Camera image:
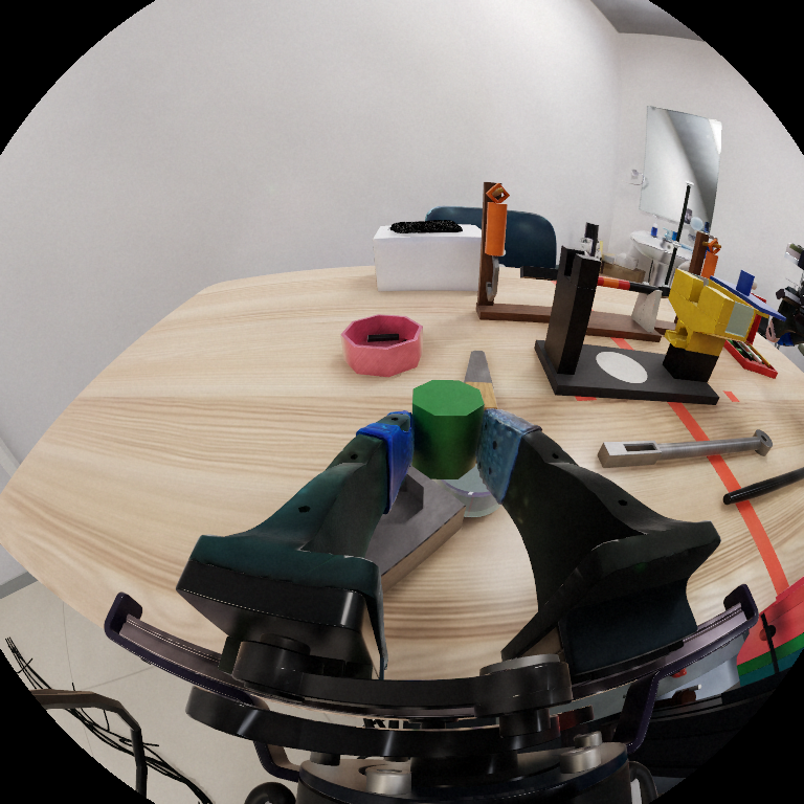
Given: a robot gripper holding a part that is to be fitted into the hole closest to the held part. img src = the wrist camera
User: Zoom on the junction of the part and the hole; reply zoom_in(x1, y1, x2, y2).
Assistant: zoom_in(330, 350, 610, 630)
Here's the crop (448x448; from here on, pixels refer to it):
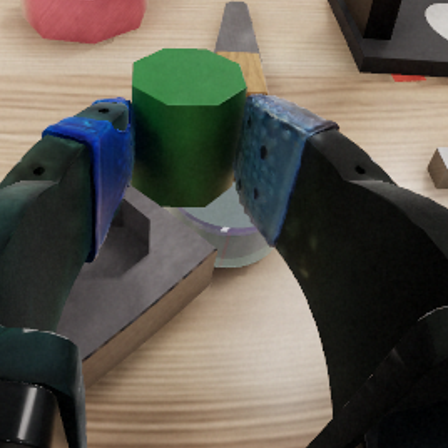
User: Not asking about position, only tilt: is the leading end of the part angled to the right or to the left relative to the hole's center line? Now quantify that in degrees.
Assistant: 1° left
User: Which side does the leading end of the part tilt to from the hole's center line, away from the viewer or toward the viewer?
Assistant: Toward
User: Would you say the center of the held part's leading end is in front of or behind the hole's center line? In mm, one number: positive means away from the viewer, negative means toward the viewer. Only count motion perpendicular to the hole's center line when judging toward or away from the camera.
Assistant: -3
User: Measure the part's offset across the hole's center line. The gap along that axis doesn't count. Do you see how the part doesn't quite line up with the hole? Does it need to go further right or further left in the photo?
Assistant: It needs to go further left.
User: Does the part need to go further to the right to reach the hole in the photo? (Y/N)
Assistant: N
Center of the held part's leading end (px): (180, 173)
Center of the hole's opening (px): (99, 234)
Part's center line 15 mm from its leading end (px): (184, 123)
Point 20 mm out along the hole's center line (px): (95, 191)
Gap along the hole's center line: 30 mm
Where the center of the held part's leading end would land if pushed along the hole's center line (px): (174, 242)
